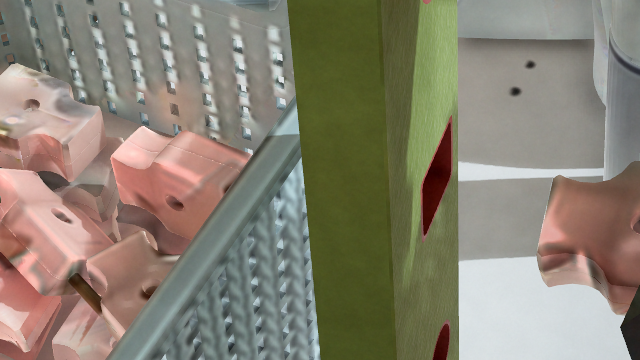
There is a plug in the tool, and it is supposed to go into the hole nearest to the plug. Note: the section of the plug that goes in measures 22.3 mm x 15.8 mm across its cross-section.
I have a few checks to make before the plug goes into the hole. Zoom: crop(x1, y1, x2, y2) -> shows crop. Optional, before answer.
crop(310, 10, 640, 340)
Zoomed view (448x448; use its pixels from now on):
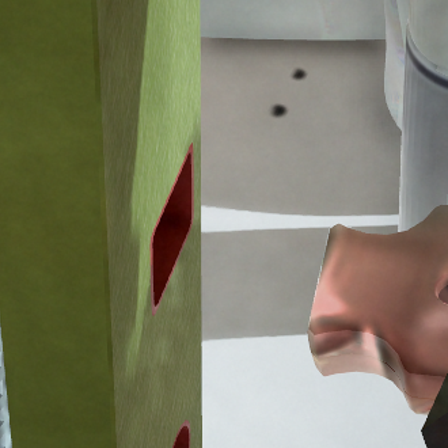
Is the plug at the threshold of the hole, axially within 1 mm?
no
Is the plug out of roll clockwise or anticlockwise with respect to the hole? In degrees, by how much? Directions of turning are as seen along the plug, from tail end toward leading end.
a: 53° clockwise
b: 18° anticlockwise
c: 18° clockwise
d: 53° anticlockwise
b
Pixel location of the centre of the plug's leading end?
(321,299)
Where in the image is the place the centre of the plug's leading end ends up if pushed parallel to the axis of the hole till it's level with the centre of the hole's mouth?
(159,268)
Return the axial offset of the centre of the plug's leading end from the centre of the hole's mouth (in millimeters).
27.7 mm
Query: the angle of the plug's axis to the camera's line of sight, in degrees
77°
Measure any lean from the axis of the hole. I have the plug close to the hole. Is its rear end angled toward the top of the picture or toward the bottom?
Top
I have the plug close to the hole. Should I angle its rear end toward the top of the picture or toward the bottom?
Bottom
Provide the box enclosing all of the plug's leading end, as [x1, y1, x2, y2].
[301, 218, 340, 379]
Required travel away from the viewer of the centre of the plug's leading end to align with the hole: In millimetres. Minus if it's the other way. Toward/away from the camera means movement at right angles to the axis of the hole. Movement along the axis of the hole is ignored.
4.8
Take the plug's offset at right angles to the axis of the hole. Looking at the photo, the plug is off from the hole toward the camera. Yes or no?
Yes
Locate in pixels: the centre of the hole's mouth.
(172,230)
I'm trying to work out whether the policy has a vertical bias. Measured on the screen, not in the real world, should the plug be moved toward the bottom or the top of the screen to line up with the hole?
Top
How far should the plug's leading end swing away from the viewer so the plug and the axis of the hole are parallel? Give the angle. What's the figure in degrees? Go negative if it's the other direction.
-5
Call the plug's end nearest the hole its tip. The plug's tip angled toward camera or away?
away
